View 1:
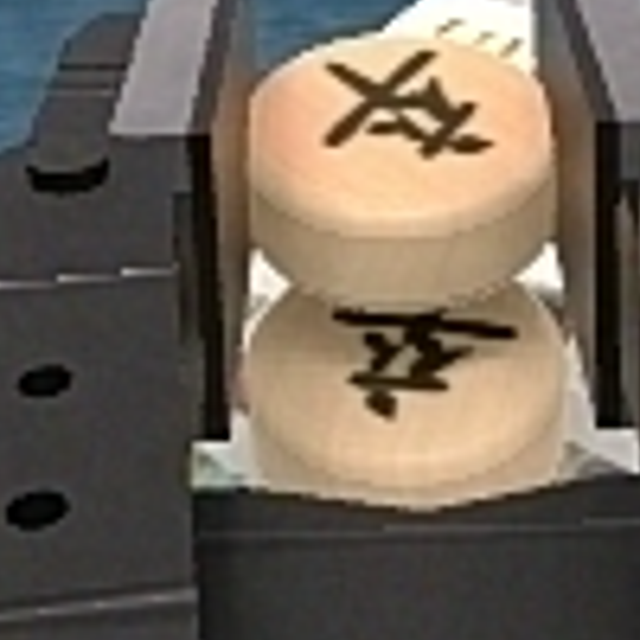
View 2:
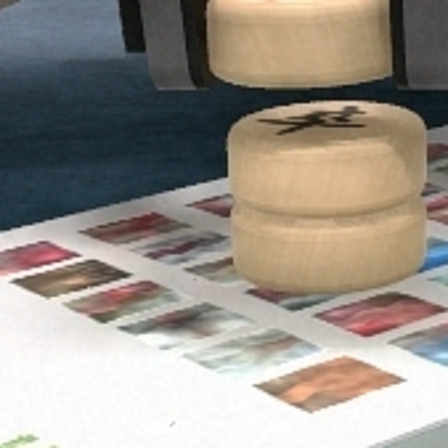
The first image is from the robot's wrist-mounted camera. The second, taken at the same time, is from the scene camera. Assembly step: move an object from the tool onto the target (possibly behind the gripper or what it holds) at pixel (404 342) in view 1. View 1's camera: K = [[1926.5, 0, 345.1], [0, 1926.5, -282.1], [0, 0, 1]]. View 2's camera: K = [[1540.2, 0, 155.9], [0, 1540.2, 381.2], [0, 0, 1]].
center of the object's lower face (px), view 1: [401, 214]
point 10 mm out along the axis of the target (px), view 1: [401, 240]
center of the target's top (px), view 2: [325, 120]
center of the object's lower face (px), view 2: [312, 69]
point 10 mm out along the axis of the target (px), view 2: [322, 41]
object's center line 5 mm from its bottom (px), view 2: [310, 28]
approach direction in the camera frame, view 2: [0.07, 0.92, 0.38]
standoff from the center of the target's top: 7.7 mm
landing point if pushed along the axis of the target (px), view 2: [314, 131]
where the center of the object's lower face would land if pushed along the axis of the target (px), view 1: [404, 290]
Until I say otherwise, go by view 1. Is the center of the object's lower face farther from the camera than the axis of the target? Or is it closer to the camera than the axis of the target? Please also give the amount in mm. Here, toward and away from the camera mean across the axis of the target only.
6.0 mm farther
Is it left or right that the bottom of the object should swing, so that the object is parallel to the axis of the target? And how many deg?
0°
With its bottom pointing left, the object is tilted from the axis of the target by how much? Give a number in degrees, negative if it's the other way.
0
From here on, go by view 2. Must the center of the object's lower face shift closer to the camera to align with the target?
no
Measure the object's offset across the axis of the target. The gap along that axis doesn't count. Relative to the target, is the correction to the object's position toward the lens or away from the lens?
Away from the lens
